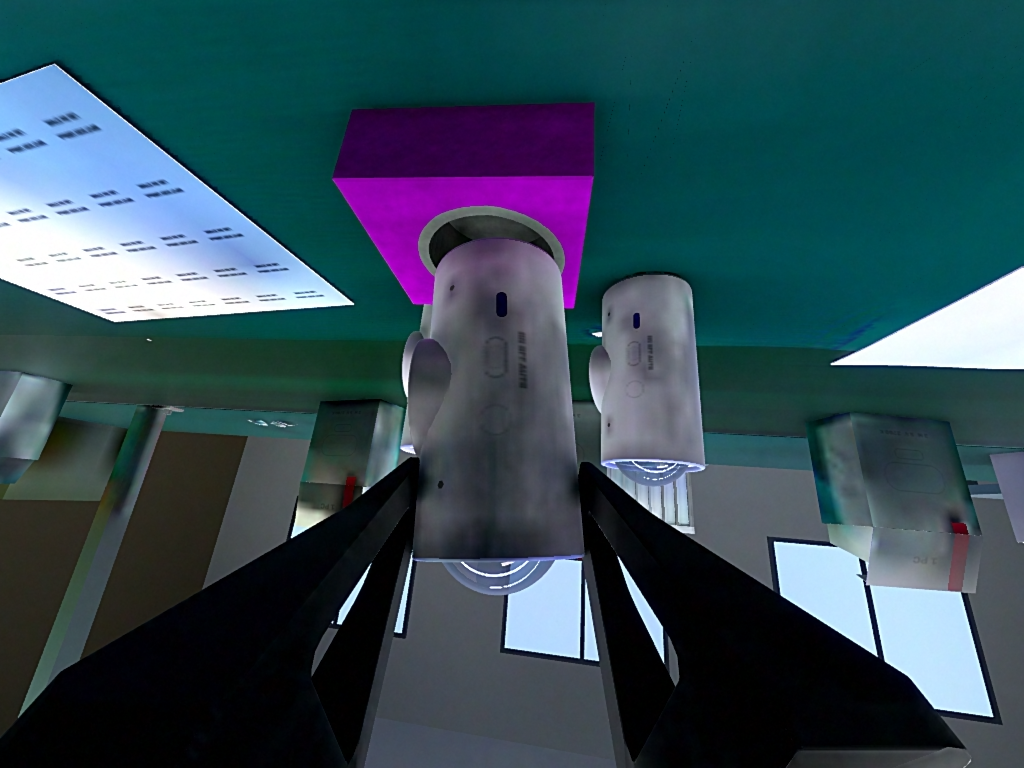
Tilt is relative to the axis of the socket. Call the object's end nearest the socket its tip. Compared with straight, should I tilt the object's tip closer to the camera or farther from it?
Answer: Closer to the camera.
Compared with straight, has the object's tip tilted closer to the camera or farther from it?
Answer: Farther from the camera.
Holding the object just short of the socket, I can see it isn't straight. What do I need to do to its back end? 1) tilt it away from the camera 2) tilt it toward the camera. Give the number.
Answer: 1
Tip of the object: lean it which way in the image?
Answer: Right
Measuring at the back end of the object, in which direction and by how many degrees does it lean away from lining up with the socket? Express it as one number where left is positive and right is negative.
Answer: -5°
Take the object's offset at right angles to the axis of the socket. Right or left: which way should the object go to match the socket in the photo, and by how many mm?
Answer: Left, 3 mm
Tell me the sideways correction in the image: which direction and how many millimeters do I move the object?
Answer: Left, 3 mm
